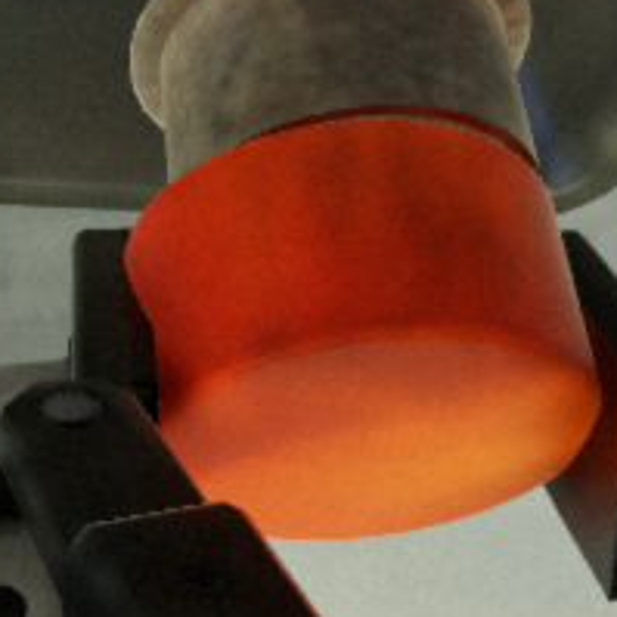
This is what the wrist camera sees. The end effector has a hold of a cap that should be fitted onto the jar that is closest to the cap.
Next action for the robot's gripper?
Move the cap 2.6 mm right and 2.4 mm away from the camera. Then slide it straight on.

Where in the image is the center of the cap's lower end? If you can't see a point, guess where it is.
[337, 248]

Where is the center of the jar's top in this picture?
[357, 219]

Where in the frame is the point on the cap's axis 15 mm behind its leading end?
[358, 379]

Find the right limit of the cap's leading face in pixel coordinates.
[553, 214]

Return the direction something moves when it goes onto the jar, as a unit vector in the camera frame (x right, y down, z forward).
[-0.08, -0.81, 0.59]

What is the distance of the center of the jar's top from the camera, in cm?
16.7 cm

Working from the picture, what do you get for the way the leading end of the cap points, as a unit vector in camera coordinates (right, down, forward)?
[-0.07, -0.80, 0.59]

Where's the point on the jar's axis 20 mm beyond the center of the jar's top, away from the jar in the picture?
[388, 390]

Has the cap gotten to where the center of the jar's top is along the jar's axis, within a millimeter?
no

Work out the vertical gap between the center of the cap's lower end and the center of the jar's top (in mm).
4.6

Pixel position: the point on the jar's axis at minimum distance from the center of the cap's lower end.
[364, 256]

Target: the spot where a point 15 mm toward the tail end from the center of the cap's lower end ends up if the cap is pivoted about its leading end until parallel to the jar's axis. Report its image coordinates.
[359, 379]

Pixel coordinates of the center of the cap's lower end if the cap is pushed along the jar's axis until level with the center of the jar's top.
[330, 210]
